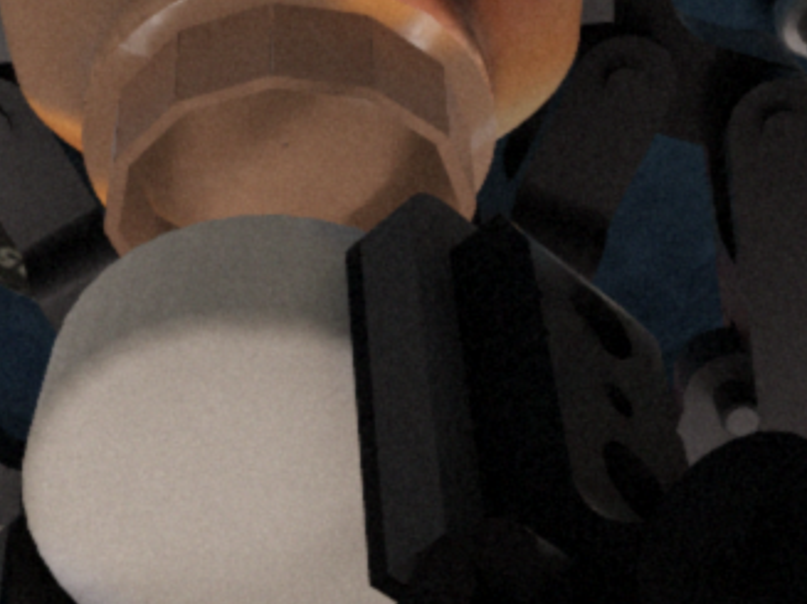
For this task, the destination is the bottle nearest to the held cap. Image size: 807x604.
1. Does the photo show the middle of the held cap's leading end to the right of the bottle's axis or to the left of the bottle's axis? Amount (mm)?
1 mm left
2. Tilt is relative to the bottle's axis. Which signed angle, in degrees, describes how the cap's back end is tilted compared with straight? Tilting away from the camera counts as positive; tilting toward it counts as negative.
-11°
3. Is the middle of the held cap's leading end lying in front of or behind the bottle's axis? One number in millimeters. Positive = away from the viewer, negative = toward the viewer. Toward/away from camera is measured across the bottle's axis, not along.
-1
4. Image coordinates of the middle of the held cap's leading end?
(280, 406)
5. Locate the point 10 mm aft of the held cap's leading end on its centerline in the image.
(271, 481)
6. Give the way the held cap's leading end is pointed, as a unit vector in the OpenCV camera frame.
[0.15, -0.61, 0.77]
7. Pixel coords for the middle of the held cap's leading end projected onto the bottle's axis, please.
(286, 410)
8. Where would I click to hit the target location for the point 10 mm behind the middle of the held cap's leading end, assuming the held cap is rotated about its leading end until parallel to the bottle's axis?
(280, 497)
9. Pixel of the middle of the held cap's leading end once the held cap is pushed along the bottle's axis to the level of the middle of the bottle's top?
(281, 214)
